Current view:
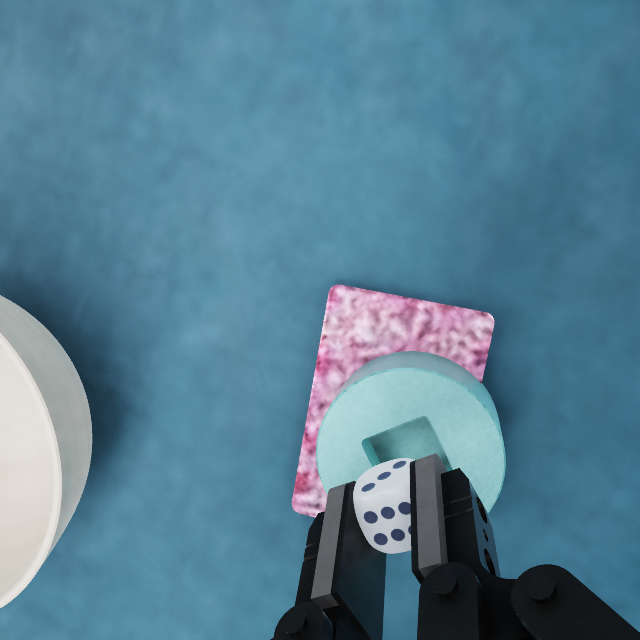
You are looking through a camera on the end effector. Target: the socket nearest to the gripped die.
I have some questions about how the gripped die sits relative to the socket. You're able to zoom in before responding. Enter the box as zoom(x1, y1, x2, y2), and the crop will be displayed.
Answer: zoom(330, 380, 490, 540)
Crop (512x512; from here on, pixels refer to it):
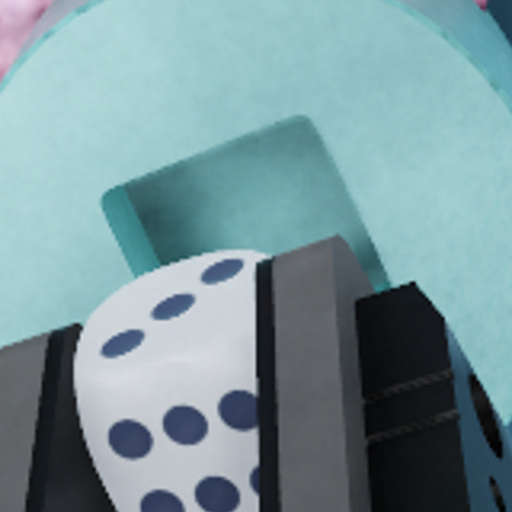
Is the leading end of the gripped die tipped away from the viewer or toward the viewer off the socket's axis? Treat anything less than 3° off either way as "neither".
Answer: toward
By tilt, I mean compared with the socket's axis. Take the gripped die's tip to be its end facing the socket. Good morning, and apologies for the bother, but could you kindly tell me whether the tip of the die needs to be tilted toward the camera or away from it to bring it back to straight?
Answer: Away
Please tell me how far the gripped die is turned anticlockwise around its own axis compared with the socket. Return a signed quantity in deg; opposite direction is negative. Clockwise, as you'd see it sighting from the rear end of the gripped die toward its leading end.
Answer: -3
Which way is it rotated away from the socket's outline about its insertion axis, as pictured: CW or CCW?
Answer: CW
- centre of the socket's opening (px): [250, 256]
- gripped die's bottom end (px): [224, 341]
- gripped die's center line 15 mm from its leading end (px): [207, 439]
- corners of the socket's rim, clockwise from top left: [94, 194], [309, 108], [409, 318], [192, 398]
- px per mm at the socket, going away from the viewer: 9.9
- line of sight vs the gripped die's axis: 31°
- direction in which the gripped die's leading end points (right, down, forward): [0.20, -0.28, 0.94]
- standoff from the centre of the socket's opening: 20.2 mm
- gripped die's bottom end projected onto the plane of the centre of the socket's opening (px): [240, 253]
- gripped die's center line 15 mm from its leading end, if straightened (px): [209, 421]
